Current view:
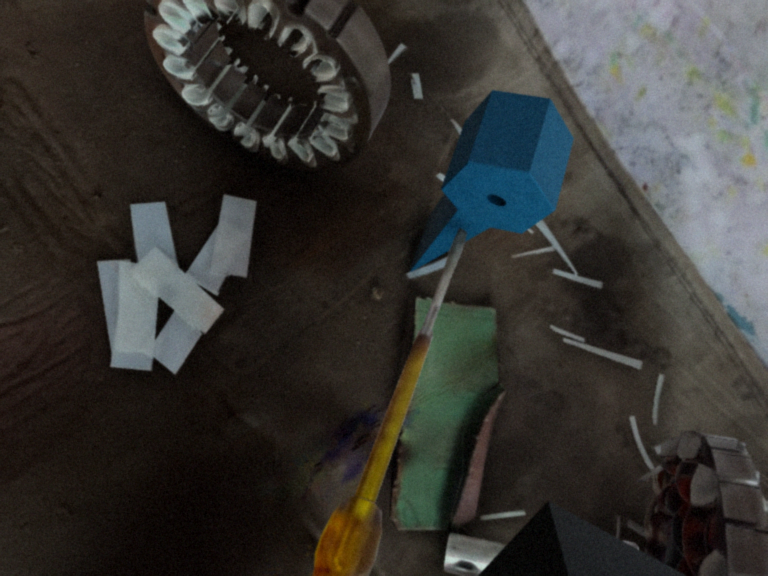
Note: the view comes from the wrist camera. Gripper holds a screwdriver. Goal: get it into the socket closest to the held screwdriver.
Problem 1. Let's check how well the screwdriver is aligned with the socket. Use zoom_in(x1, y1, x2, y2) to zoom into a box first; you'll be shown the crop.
zoom_in(400, 150, 540, 290)
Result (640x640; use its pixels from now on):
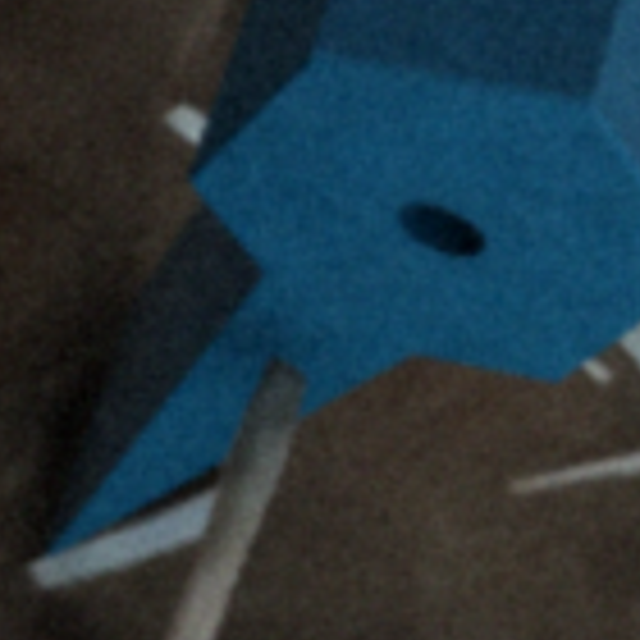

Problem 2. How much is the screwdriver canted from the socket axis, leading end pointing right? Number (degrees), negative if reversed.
2

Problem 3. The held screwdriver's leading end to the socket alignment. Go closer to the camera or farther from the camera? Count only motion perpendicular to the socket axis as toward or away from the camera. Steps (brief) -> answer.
Leading end at (289, 366), socket at (440, 229)
Gap along the axis ≈ 2.8 mm
Pushed straight in, it lands at (298, 339)
Its miss has a component of 145.9 px farther from the camera
Scale that way ≈ 6.98 px/mm
Offset = 145.9 / 6.98 = 20.9 mm
Answer: Closer

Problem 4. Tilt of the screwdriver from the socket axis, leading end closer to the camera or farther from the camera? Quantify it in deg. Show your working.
If it were straight, the screwdriver would be seen about 57° from end-on
It's seen about 52° from end-on
Its back end leans 57 - 52 = 5° closer to the camera, so its leading end points farther from the camera
Answer: Farther, 5 degrees

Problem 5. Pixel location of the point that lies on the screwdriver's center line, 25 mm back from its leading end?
(205, 596)

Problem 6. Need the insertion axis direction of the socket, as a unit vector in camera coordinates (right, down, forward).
[0.32, -0.84, 0.43]

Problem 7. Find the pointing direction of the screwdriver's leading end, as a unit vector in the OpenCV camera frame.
[0.34, -0.79, 0.51]

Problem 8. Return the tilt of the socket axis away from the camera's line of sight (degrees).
54 degrees
